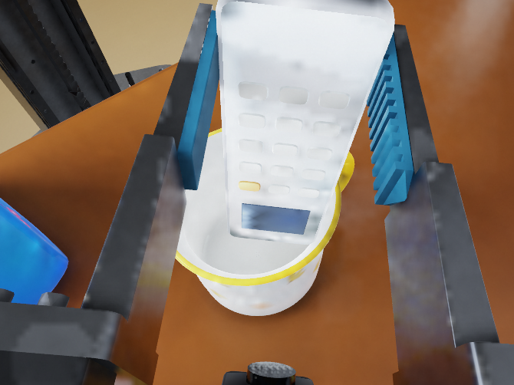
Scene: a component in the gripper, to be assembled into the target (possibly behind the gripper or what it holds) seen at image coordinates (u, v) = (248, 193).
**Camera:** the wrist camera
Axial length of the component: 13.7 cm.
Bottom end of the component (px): (271, 231)
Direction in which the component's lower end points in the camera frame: [-0.07, 0.56, 0.82]
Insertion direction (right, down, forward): [0.04, 0.57, 0.82]
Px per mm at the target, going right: 1.8
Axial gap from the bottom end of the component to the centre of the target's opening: 2.2 mm
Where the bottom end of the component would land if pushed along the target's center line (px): (271, 233)
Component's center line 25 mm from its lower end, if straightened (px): (269, 208)
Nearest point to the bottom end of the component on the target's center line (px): (247, 191)

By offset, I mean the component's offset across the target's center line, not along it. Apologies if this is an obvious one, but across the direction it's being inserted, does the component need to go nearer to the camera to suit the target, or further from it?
further

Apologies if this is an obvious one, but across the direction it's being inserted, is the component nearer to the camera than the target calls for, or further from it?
nearer

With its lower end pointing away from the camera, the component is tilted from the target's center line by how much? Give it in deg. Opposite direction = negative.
1

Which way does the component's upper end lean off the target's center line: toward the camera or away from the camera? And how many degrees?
1 degree toward

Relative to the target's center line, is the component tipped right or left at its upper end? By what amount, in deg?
6 degrees right
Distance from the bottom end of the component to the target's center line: 28.2 mm
